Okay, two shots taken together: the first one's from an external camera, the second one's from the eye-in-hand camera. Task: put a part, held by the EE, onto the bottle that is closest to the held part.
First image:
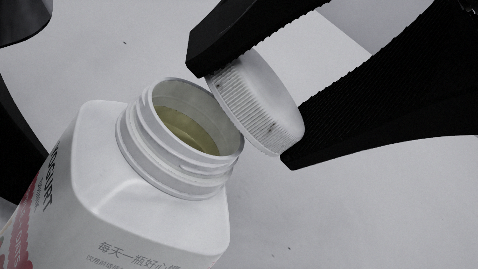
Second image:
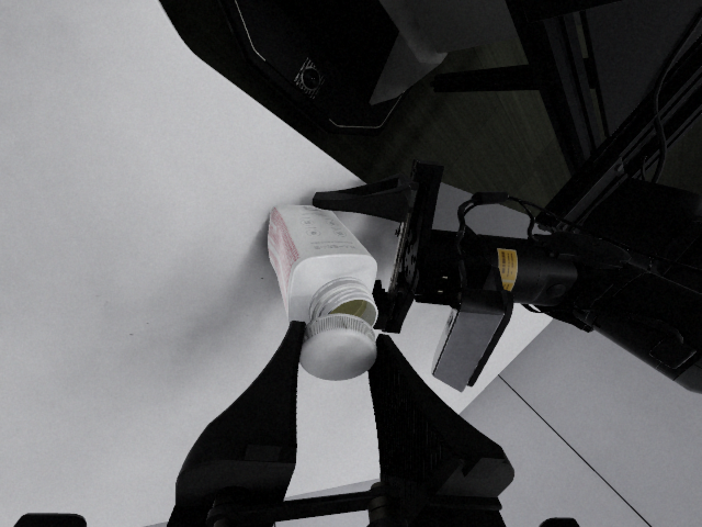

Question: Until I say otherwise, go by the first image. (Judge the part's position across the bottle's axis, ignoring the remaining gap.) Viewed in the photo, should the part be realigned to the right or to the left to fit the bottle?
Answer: Left

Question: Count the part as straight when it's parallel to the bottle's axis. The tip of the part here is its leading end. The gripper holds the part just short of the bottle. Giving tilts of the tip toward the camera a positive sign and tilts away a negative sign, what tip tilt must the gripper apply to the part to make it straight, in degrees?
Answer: -13°

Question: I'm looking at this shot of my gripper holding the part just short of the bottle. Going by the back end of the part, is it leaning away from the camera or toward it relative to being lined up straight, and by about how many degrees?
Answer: Away from the camera, 13°

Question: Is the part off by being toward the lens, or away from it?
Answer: Away from the lens, 7.0 mm.

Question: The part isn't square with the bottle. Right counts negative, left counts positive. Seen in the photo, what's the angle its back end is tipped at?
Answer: -15°

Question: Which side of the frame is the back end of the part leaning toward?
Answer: Right
